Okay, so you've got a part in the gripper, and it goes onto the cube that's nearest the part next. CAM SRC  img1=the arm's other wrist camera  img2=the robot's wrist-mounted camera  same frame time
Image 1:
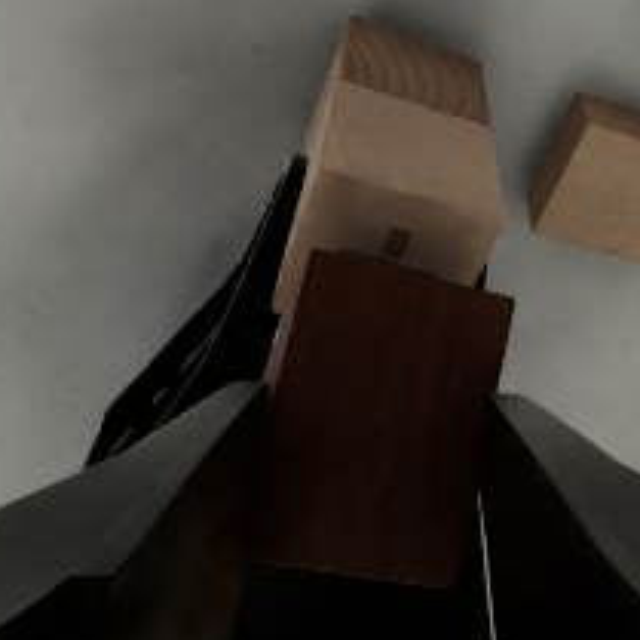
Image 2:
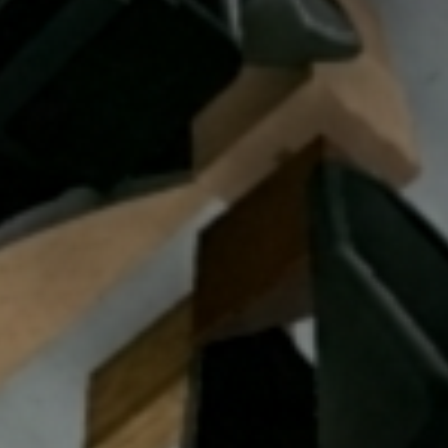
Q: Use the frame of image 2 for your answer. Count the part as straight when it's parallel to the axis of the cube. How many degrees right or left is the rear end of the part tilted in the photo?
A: 3.0° left.

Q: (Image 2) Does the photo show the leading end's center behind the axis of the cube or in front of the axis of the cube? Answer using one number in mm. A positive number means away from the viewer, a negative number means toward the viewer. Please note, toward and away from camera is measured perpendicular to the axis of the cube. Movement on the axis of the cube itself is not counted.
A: 0
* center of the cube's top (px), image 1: (385, 269)
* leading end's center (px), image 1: (384, 339)
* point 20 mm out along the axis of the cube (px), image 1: (381, 362)
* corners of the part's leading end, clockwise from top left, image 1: (311, 244), (516, 295), (444, 417), (259, 380)
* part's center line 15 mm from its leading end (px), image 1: (383, 425)
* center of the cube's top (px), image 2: (310, 178)
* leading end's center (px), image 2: (313, 228)
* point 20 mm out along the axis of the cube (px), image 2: (320, 248)
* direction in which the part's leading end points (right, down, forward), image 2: [-0.05, -0.61, 0.79]
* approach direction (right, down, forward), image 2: [-0.10, -0.61, 0.79]
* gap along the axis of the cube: 15 mm
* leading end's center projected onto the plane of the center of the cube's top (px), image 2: (306, 177)
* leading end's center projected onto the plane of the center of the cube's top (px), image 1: (386, 273)
